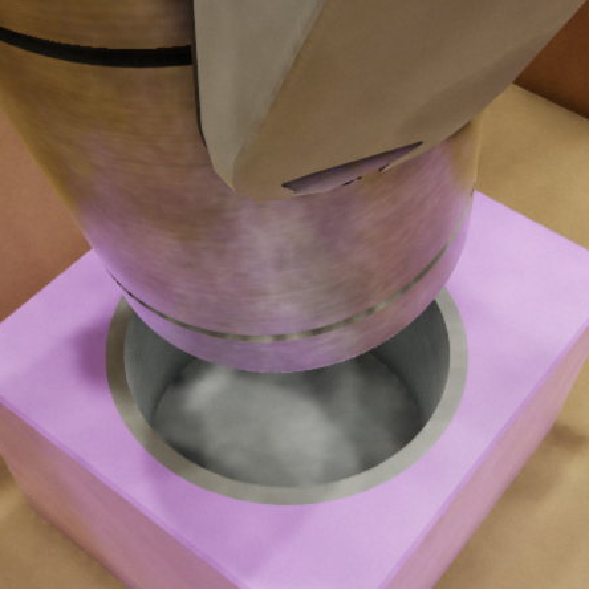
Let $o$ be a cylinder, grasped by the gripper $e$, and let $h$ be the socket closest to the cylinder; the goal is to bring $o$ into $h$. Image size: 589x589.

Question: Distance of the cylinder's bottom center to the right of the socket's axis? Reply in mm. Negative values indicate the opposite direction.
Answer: -0.6
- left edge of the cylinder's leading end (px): (105, 214)
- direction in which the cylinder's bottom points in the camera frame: [0.11, 0.33, 0.94]
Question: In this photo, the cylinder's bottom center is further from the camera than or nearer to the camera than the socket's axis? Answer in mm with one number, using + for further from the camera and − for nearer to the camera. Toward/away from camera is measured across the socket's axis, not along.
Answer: 2.2
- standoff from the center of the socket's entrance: 29.5 mm
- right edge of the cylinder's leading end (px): (471, 191)
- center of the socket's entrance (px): (287, 342)
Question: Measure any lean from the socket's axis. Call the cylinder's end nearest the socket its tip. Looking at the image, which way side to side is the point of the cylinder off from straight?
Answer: Right
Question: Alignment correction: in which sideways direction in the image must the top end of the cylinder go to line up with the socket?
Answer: Right
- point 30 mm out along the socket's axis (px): (288, 212)
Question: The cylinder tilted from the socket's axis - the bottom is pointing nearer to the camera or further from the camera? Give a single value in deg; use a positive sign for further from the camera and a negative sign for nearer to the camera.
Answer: 13
